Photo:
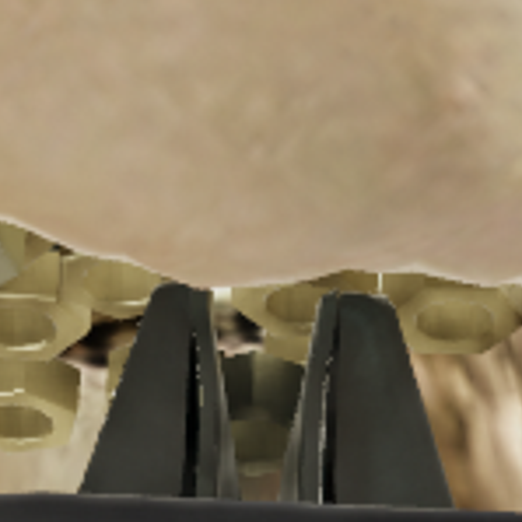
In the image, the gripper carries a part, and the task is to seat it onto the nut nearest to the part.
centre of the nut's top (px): [122, 284]
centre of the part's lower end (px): [253, 386]
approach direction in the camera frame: [0.05, -0.83, 0.56]
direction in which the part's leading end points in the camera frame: [0.05, -0.83, 0.55]
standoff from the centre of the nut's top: 8.6 mm
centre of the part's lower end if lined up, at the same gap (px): [115, 406]
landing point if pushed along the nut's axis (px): [256, 263]
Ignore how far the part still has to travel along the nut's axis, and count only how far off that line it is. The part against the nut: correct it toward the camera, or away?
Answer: away
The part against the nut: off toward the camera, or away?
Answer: toward the camera
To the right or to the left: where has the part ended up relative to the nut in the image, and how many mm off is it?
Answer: To the right, 8.2 mm
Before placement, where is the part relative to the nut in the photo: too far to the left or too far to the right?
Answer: It's too far to the right.
